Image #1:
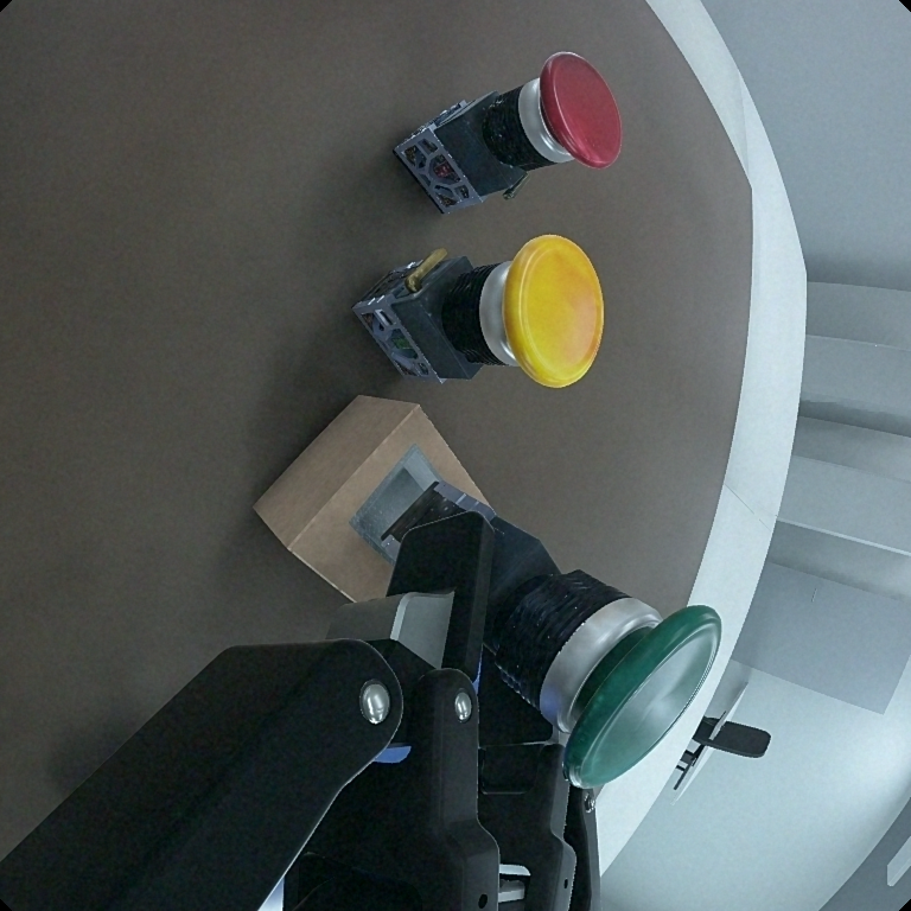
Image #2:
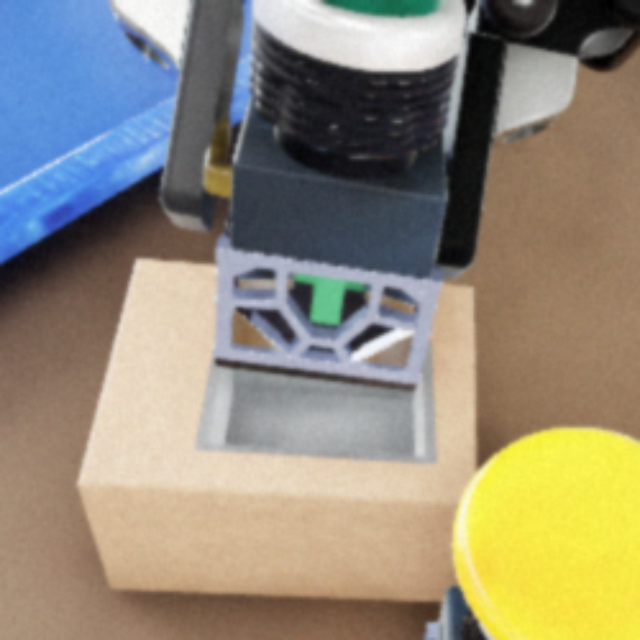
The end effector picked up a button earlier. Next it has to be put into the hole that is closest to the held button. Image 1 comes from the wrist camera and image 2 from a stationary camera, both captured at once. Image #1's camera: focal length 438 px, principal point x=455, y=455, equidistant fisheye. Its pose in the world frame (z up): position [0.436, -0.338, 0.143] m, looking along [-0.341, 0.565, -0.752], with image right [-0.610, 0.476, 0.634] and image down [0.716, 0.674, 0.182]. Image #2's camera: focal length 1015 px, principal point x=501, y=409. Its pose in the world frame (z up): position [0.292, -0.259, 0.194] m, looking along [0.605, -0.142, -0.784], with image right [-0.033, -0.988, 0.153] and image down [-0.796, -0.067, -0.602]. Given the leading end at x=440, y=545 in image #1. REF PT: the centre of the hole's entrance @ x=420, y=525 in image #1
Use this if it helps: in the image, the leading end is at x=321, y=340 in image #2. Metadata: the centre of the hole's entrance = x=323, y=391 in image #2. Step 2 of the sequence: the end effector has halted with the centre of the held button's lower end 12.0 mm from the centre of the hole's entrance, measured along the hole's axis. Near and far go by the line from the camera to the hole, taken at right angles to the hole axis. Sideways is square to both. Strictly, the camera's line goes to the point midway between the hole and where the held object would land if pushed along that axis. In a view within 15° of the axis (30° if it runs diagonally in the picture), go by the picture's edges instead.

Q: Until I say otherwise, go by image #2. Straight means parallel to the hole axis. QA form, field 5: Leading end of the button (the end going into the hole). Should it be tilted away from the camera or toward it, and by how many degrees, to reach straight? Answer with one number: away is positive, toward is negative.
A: 8°
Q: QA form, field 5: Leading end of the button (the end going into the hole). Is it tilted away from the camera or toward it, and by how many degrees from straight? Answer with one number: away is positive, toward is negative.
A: -8°
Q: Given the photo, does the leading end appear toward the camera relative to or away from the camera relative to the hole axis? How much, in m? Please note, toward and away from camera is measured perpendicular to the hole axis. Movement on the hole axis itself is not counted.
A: away, 0.0024 m
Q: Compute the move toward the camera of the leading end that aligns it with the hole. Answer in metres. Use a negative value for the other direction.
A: 0.0024
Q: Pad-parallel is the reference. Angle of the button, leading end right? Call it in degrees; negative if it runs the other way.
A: 1
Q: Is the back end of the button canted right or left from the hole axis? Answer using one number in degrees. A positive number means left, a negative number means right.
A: -5
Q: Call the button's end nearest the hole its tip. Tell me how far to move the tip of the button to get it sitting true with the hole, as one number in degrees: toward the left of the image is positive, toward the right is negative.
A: -5°
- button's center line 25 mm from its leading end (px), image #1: x=488, y=585
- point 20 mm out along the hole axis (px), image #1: x=462, y=547
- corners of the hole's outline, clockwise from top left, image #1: x=415, y=451, x=475, y=527, x=425, y=589, x=353, y=521
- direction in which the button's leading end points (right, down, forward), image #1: [-0.50, -0.23, 0.83]
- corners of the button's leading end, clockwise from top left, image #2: x=232, y=289, x=417, y=315, x=415, y=394, x=213, y=368
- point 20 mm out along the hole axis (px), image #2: x=325, y=321
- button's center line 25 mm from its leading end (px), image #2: x=337, y=227
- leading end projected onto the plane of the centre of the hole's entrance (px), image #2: x=320, y=381
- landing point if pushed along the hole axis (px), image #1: x=416, y=532
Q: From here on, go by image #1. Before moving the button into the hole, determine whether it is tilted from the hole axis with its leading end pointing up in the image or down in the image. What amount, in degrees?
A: up, 7 degrees
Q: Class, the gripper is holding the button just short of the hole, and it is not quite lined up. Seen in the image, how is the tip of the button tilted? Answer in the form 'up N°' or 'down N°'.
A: up 7°
